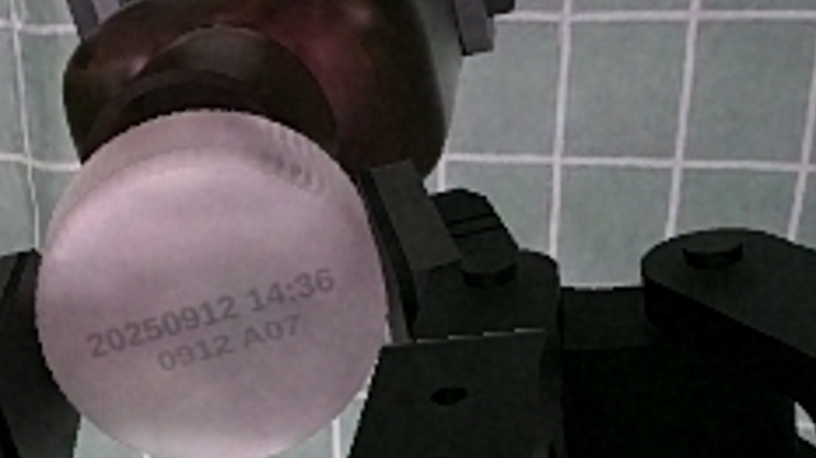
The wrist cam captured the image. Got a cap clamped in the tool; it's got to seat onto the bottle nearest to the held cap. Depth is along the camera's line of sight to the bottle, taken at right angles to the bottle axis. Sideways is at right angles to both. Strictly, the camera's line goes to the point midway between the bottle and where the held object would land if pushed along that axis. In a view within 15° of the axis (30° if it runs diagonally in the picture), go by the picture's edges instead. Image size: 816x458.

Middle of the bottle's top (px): [197, 189]
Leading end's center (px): [210, 268]
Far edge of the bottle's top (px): [142, 281]
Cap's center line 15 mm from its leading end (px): [213, 322]
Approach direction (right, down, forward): [0.19, -0.47, 0.86]
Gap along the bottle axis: 0.0224 m
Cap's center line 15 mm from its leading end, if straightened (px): [181, 320]
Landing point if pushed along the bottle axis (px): [246, 204]
